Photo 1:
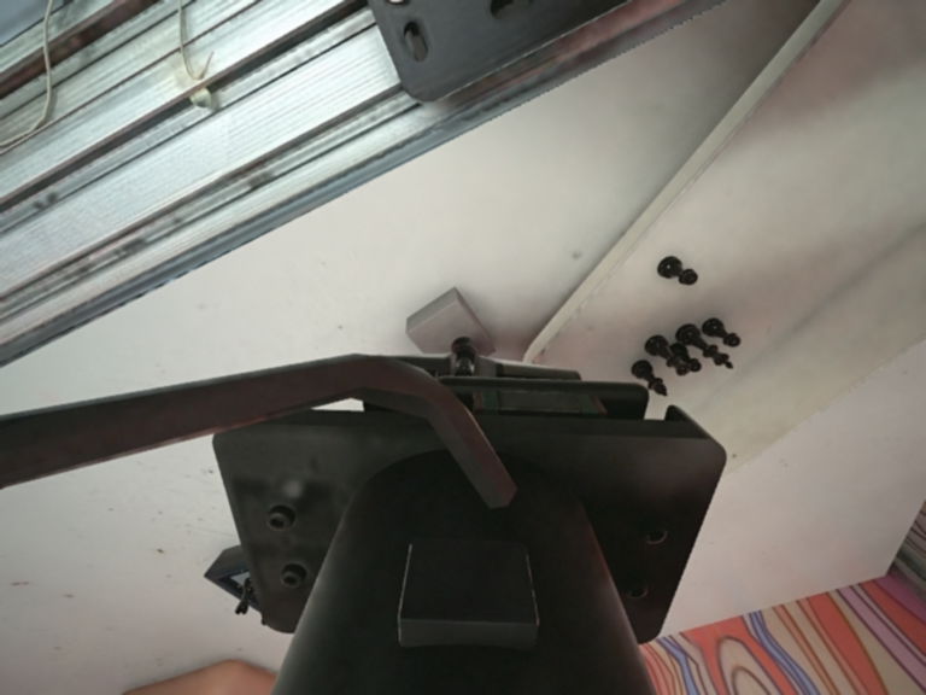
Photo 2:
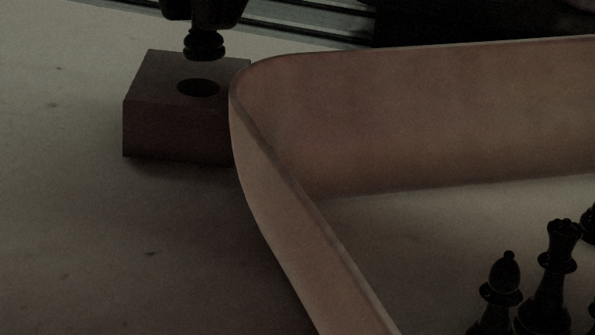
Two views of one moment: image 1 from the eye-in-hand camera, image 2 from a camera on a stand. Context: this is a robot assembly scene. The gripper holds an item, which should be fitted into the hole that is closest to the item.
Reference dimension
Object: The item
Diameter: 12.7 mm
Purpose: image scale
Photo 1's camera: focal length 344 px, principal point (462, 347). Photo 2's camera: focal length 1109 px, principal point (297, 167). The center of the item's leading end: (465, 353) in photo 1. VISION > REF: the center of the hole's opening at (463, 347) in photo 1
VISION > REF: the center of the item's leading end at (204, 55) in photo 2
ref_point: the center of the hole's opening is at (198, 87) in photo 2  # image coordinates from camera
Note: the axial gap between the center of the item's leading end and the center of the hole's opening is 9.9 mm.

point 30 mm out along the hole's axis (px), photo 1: (469, 379)
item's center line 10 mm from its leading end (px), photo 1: (464, 364)
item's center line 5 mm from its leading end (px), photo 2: (203, 39)
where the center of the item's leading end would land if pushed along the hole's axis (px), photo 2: (203, 85)
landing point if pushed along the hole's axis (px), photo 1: (463, 344)

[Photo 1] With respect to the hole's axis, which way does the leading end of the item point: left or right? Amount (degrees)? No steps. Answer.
8 deg right

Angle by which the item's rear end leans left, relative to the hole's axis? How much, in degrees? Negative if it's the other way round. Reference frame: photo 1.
+8

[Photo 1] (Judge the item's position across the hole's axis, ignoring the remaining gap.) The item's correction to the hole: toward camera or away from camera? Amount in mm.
Away from camera, 2.0 mm.

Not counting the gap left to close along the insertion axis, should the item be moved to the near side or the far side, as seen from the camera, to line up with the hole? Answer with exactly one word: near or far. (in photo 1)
far

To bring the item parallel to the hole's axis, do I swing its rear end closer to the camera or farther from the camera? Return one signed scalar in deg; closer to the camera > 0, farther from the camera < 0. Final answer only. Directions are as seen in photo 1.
-2

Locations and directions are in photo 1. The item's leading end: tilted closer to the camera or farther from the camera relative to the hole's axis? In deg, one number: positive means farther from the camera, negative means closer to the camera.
+2

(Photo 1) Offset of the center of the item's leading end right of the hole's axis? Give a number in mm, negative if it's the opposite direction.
+0.3
